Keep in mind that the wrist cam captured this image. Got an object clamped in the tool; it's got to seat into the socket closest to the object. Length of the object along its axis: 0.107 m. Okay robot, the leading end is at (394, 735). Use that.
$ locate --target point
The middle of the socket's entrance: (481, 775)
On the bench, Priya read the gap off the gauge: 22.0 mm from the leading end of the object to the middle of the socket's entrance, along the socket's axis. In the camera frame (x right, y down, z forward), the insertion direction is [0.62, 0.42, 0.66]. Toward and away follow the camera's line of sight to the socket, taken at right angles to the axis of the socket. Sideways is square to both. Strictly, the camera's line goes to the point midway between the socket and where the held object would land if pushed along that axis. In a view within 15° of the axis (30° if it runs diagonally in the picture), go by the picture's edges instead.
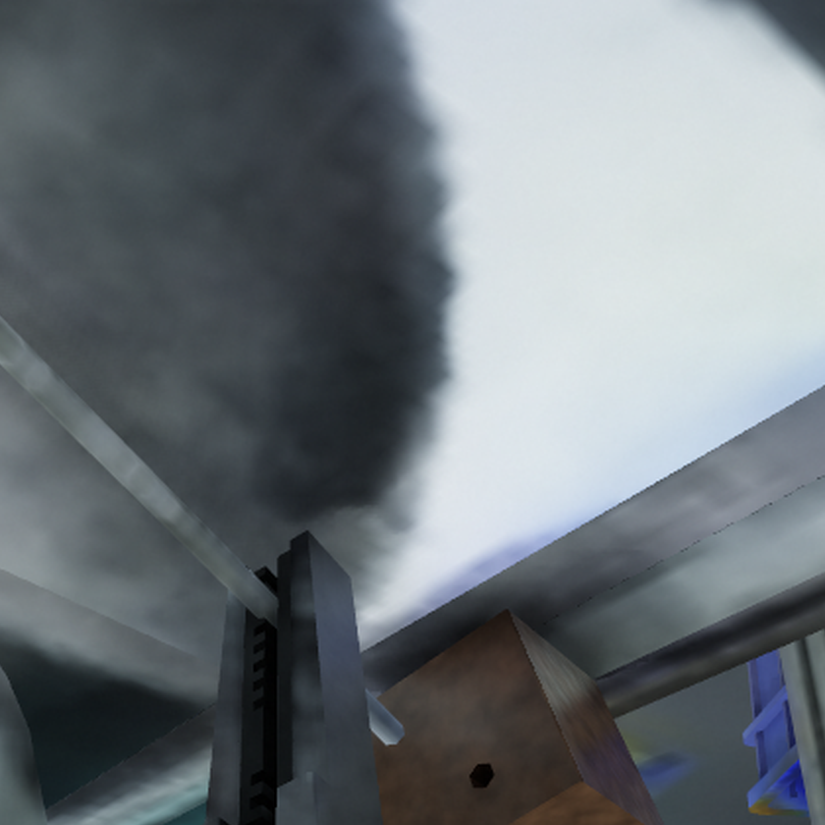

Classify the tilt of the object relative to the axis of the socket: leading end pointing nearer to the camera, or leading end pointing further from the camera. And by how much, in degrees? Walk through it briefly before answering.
If it were straight, the object would be seen about 43° from end-on
It's seen about 50° from end-on
Its tail end leans 50 - 43 = 7° further from the camera, so its leading end points nearer to the camera
=> nearer, 7°
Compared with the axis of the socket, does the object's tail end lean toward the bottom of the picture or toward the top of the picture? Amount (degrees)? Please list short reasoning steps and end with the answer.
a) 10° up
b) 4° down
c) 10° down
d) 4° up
Leading end at (394, 735)
50 mm back along its center line: (212, 553)
If it were straight, that would be at (193, 611)
The difference has a component of 60.4 px toward the top of the picture
At about 6.79 px/mm, that's 60.4 / 6.79 = 8.9 mm
Its tail end leans asin(8.9 / 50) = 10° that way, so its leading end points toward the bottom of the picture
=> a
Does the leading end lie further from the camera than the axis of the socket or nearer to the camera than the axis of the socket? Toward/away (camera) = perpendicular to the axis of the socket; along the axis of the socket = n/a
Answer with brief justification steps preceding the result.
Leading end at (394, 735), socket at (481, 775)
Gap along the axis ≈ 22.0 mm
Pushed straight in, it lands at (463, 777)
Its miss has a component of 14.3 px further from the camera
Scale that way ≈ 4.27 px/mm
Offset = 14.3 / 4.27 = 3.3 mm
=> further
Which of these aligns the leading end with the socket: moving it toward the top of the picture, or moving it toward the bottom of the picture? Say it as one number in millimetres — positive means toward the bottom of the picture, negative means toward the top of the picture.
-2.1
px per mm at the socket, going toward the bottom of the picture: 5.4
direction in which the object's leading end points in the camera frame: [0.57, 0.60, 0.56]
